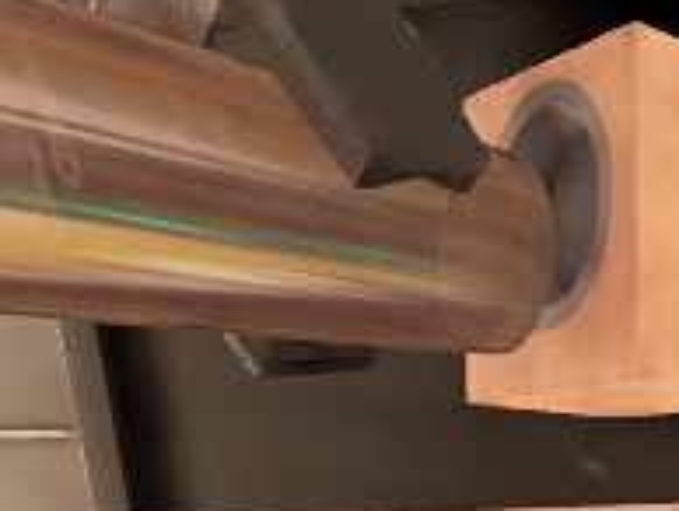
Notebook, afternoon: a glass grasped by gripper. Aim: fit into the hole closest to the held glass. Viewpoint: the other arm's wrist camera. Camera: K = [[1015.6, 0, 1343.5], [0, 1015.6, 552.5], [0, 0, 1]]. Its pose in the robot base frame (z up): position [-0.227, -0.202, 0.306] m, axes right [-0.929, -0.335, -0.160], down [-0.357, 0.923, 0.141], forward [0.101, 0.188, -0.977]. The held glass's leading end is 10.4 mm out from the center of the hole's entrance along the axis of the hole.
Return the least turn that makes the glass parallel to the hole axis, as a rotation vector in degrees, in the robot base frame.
[0, -2, 0]

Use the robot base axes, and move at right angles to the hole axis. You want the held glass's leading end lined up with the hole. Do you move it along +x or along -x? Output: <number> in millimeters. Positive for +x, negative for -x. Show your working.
Move toward the bottom of the picture ≈ -15.1 mm, along [-0.13, 0.99, 0.05]
Move to the far side ≈ 10.4 mm, along [0.93, 0.13, -0.34]
x: -15.1 × -0.13 + 10.4 × 0.93 = 11.6 mm
So: 11.6

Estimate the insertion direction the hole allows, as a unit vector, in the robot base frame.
[-0.35, 0.00, -0.94]

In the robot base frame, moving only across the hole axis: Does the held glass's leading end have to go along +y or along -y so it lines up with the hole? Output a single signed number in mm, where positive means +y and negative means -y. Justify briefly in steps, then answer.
Move toward the bottom of the picture ≈ -15.1 mm, along [-0.13, 0.99, 0.05]
Move to the far side ≈ 10.4 mm, along [0.93, 0.13, -0.34]
y: -15.1 × 0.99 + 10.4 × 0.13 = -13.6 mm
So: -13.6

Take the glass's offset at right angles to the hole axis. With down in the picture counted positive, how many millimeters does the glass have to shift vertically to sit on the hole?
-15.1 mm

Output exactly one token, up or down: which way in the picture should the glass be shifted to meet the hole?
up

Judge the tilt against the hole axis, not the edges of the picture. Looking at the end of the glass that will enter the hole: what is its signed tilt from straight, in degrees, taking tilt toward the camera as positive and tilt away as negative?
2°

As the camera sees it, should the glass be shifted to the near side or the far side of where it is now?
the far side
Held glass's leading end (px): (511, 257)
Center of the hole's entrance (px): (545, 206)
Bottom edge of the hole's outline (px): (533, 306)
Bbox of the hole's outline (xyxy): [496, 103, 599, 307]
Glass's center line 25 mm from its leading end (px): (384, 231)
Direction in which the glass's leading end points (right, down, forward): [0.50, 0.00, 0.87]
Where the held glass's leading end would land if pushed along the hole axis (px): (557, 267)
